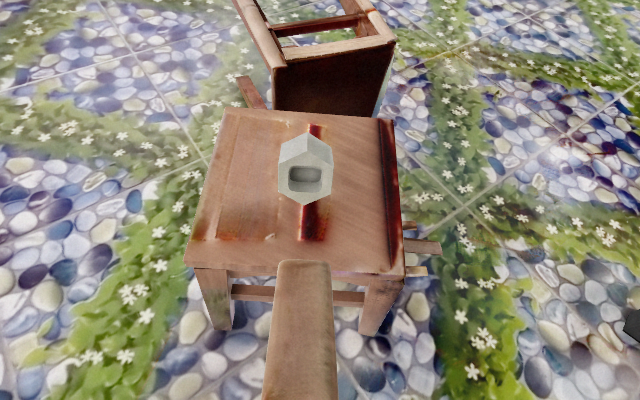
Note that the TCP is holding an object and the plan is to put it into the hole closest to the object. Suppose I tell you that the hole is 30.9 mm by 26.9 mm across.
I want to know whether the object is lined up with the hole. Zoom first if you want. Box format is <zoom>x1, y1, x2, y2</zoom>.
<zoom>130, 80, 450, 400</zoom>
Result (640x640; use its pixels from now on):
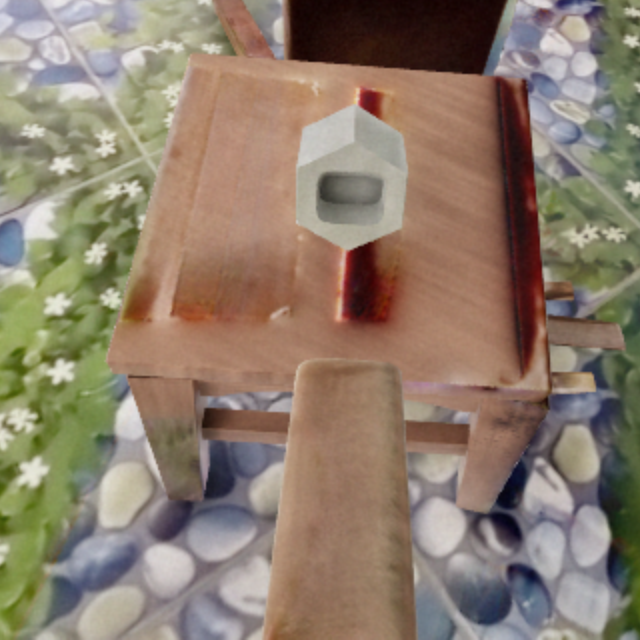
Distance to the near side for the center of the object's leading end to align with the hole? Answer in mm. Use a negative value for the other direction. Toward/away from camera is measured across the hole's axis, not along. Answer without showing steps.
-5.6
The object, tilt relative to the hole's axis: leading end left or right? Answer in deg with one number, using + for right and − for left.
0.8
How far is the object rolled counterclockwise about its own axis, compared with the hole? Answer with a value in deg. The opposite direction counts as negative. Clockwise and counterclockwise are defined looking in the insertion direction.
0.0
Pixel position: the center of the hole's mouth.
(350, 198)
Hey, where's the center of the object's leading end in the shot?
(348, 386)
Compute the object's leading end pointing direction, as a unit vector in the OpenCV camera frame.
[-0.02, -0.52, 0.85]
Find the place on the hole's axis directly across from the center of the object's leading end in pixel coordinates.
(348, 400)
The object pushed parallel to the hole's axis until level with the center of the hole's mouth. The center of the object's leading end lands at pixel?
(351, 187)
